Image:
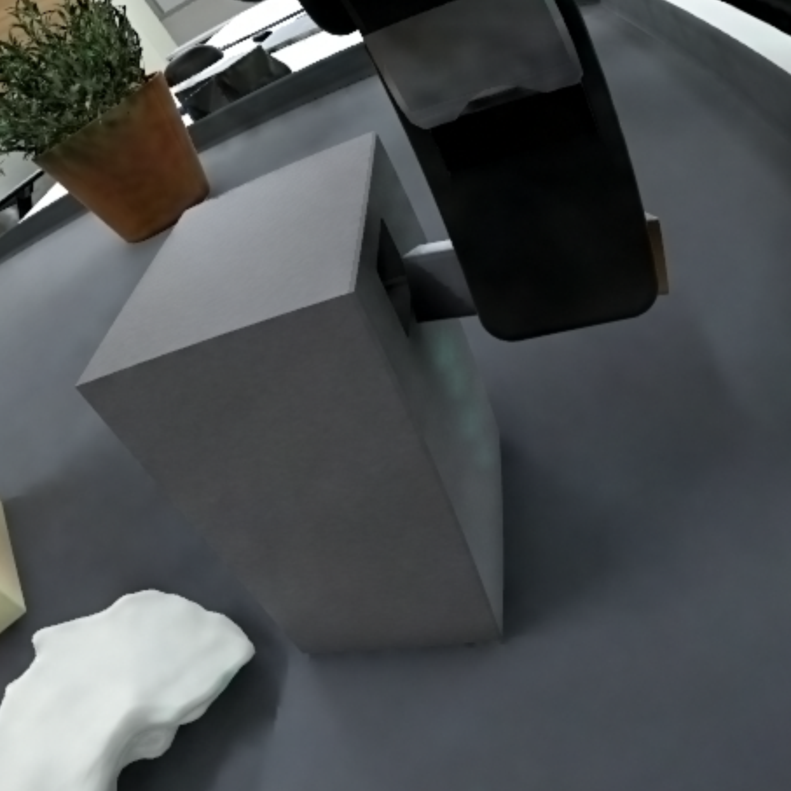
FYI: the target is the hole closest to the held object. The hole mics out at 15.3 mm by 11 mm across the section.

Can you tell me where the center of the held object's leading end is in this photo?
[418, 282]
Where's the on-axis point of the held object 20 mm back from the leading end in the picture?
[567, 261]
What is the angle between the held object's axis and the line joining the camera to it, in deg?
78 degrees
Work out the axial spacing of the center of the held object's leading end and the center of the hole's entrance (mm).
3 mm
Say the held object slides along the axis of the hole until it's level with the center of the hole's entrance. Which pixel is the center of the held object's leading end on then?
[400, 287]
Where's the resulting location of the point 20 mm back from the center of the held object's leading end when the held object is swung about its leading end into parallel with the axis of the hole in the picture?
[562, 242]
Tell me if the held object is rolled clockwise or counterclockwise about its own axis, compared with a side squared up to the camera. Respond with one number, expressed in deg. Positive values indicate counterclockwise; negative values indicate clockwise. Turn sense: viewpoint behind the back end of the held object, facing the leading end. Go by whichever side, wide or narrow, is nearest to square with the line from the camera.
8
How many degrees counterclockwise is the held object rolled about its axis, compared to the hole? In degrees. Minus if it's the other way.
-23
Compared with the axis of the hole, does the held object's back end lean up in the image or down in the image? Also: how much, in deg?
Down, 7 degrees
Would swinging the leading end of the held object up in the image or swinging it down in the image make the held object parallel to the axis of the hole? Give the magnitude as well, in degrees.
Down, 7 degrees
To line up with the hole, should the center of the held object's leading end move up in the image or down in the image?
Up
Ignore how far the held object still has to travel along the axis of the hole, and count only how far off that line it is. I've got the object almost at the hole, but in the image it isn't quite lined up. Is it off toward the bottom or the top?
bottom
